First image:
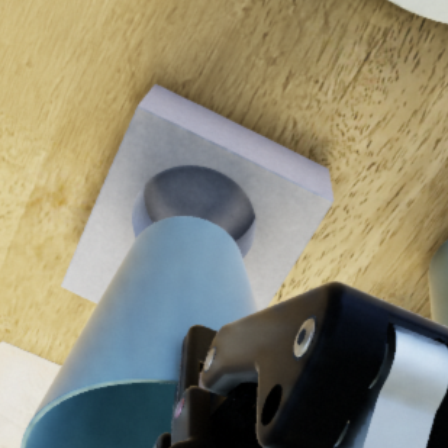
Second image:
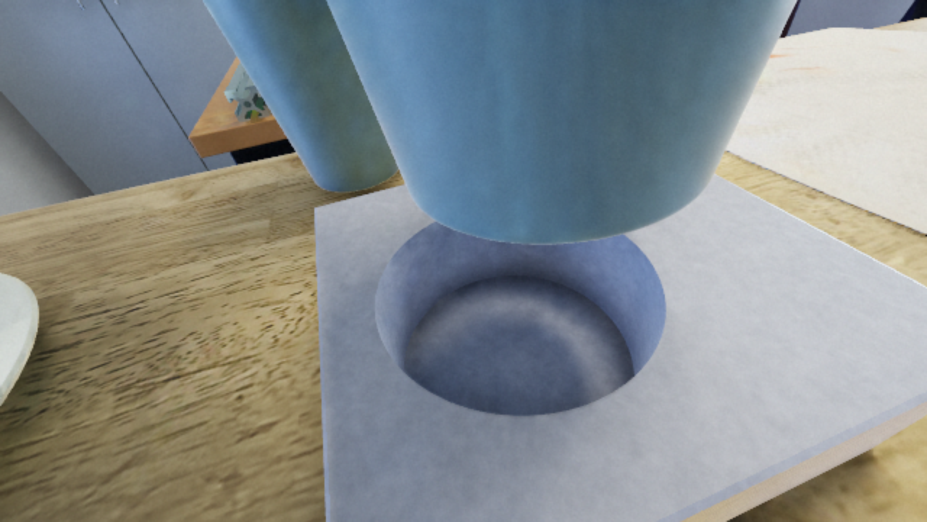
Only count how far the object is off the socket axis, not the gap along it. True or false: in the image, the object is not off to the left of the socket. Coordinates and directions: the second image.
True
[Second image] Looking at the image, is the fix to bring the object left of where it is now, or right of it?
The fix is to bring it left.
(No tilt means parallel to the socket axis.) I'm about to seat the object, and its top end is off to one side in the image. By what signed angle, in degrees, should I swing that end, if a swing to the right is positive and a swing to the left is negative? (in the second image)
3°
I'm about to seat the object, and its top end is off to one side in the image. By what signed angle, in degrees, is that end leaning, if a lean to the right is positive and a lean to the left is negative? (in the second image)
-3°
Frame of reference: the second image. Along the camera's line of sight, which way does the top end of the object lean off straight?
Away from the camera
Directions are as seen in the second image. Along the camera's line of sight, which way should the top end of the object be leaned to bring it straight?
Toward the camera
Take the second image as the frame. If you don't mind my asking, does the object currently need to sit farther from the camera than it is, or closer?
closer
